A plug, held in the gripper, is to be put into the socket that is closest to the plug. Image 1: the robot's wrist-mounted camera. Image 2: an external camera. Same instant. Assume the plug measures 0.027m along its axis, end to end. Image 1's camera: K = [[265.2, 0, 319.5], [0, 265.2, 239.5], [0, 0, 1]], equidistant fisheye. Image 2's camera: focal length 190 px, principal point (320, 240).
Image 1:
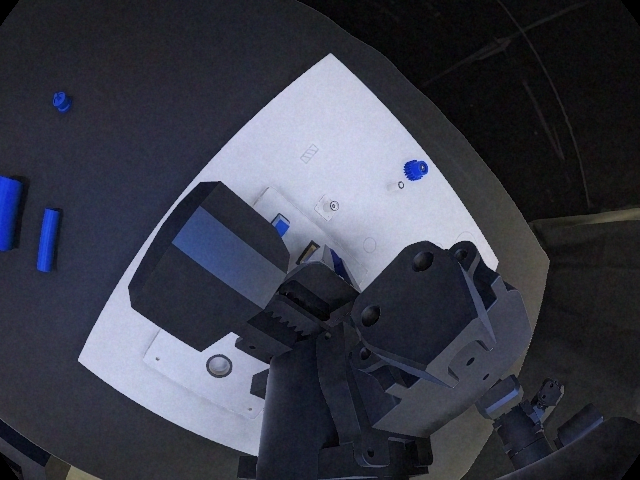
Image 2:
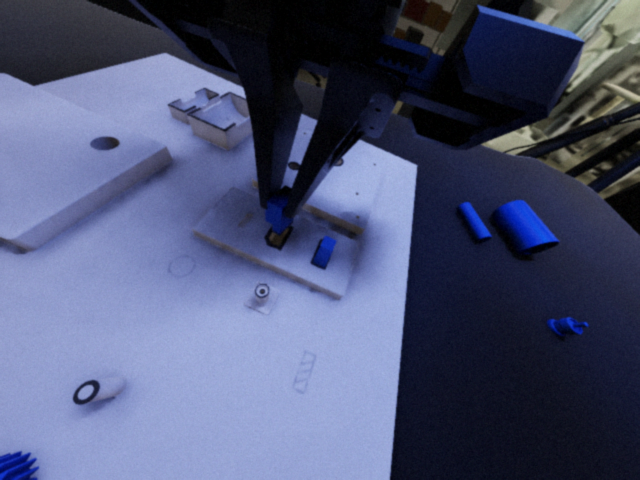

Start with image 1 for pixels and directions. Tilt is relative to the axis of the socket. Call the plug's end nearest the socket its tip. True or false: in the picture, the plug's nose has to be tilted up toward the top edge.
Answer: False
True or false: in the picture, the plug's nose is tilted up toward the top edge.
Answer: True
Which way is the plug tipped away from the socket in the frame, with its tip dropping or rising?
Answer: rising
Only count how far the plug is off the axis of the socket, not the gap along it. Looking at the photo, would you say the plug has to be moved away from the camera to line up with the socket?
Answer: Yes
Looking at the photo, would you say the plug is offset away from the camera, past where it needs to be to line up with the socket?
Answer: No
